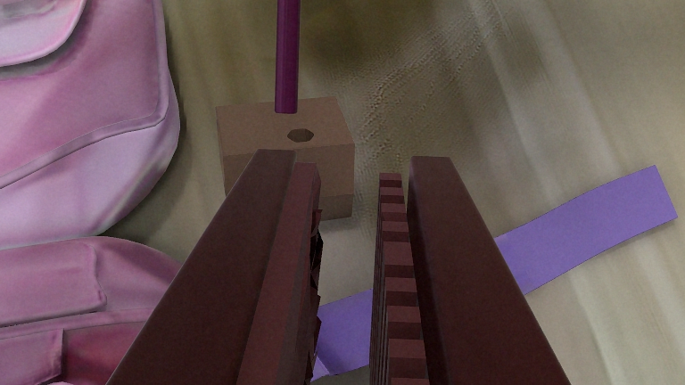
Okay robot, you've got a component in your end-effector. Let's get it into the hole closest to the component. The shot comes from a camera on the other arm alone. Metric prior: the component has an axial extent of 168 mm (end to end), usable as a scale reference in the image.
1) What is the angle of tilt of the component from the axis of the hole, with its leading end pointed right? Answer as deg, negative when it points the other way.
-3

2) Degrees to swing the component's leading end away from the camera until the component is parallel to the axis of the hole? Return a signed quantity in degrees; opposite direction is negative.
+26

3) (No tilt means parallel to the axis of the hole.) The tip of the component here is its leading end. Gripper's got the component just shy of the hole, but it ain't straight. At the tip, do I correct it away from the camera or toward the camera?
Away

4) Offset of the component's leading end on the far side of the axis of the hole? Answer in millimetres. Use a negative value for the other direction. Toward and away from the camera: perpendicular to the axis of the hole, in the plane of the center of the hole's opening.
-7.1

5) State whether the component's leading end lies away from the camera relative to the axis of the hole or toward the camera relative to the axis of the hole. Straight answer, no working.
Toward

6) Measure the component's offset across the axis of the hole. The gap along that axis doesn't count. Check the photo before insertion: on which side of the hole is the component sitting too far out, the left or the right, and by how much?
The left, 5.1 mm
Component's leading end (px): (286, 113)
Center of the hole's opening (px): (300, 135)
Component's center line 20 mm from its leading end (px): (287, 56)
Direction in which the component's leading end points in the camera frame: [-0.04, 0.99, 0.16]
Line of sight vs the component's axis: 86°
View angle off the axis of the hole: 59°
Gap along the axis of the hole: 13.7 mm
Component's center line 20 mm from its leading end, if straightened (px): (284, 62)
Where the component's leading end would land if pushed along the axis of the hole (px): (287, 145)
